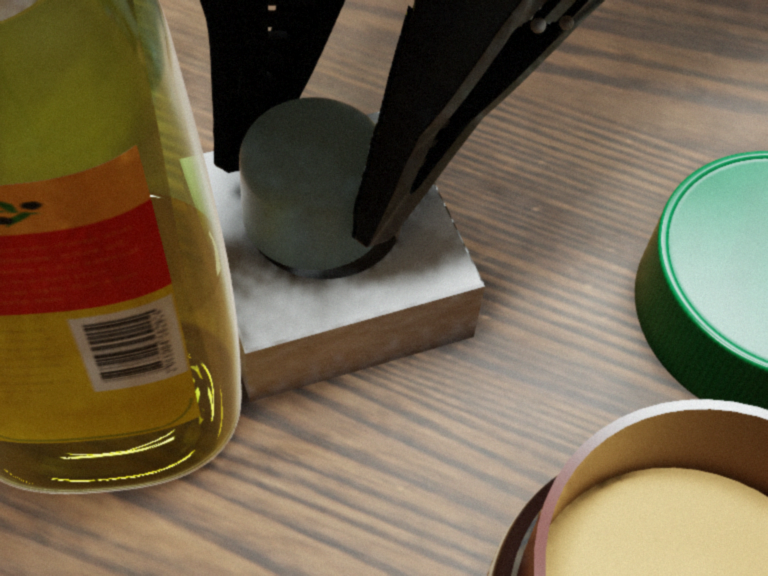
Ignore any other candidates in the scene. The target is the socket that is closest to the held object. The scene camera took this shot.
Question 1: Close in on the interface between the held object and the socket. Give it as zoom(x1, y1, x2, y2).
zoom(130, 50, 490, 410)
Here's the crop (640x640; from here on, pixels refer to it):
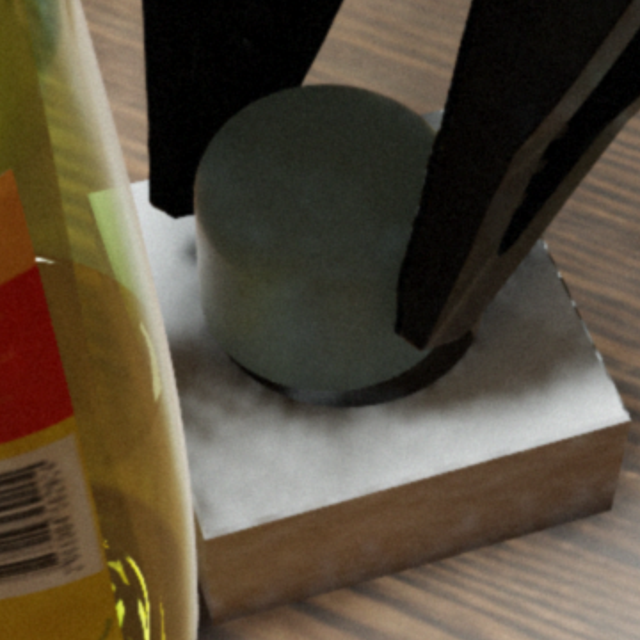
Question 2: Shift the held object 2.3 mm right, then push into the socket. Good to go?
Yes. It's already straight, so go ahead.
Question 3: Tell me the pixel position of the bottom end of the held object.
[328, 287]
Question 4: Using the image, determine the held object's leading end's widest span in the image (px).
257 px
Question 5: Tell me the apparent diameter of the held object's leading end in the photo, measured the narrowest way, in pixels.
202 px
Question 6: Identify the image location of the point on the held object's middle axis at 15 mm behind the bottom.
[328, 213]
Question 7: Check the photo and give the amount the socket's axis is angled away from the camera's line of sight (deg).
37°
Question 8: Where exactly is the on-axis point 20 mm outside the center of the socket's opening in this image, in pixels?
[346, 195]
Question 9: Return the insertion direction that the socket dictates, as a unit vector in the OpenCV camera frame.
[-0.05, 0.55, 0.83]
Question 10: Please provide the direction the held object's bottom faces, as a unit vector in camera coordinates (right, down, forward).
[-0.05, 0.56, 0.82]
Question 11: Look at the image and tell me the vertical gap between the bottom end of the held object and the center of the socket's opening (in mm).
1.8 mm
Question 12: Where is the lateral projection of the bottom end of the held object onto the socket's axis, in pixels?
[345, 283]
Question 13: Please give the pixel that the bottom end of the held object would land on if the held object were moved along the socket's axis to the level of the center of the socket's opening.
[328, 295]
